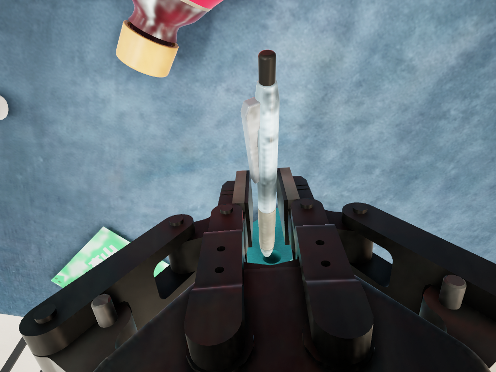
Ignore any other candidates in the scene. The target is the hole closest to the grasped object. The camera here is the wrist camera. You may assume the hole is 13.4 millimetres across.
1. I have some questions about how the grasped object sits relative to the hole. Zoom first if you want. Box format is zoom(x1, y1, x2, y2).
zoom(220, 180, 320, 280)
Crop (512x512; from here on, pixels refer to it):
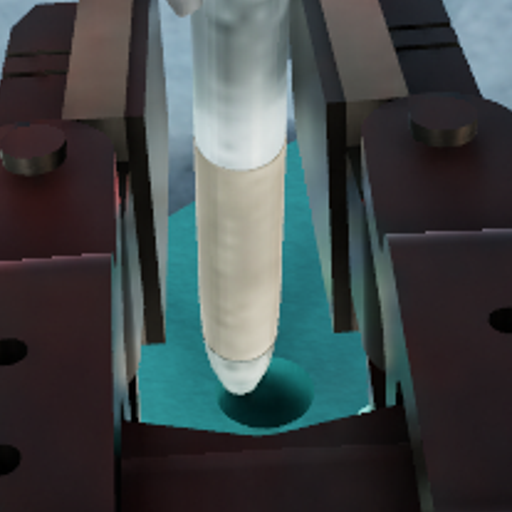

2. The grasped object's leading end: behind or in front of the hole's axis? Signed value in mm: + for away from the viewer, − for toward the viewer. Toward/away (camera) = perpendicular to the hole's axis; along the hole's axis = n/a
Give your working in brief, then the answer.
Leading end at (239, 379), hole at (264, 391)
Gap along the axis ≈ 1.8 mm
Pushed straight in, it lands at (240, 389)
Its miss has a component of 3.1 px away from the viewer
Scale that way ≈ 5.38 px/mm
Offset = 3.1 / 5.38 = 0.6 mm
So: 0.6

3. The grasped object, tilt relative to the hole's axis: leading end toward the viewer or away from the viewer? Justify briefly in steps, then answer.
If it were straight, the grasped object would be seen about 45° from end-on
It's seen about 29° from end-on
Its tail end leans 45 - 29 = 16° toward the viewer, so its leading end points away from the viewer
So: Away

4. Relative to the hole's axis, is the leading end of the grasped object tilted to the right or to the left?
Left
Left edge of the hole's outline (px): (215, 393)
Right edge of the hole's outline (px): (314, 389)
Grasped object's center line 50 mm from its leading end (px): (239, 161)
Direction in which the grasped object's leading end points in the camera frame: [0.04, 0.65, 0.76]
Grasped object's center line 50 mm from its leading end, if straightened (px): (219, 75)
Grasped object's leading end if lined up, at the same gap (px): (264, 381)
